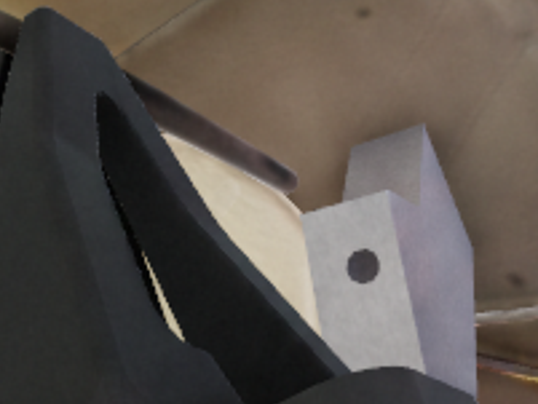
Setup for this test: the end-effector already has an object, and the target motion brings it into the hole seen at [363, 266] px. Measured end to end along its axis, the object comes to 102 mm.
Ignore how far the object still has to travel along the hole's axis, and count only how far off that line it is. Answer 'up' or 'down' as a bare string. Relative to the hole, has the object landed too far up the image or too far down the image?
up
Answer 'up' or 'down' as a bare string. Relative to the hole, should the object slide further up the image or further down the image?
down
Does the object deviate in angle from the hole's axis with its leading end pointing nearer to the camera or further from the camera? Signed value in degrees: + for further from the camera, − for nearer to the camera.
-6
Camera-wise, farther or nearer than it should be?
Farther
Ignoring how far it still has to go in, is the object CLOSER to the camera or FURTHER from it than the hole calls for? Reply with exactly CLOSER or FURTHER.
FURTHER
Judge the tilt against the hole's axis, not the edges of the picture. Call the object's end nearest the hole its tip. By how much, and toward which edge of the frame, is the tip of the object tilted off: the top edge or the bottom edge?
2° toward the bottom edge
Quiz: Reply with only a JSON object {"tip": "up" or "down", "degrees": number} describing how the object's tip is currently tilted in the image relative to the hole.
{"tip": "down", "degrees": 2}
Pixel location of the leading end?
x=292, y=184
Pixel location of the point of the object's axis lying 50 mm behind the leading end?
x=144, y=107
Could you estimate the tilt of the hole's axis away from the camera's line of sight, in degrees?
22 degrees
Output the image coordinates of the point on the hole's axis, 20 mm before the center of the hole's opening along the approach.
x=325, y=252
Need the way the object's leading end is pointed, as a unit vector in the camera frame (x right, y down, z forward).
[0.47, 0.41, 0.78]
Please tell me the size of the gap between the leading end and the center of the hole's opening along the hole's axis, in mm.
16 mm
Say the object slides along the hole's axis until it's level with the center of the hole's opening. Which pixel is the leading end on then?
x=323, y=198
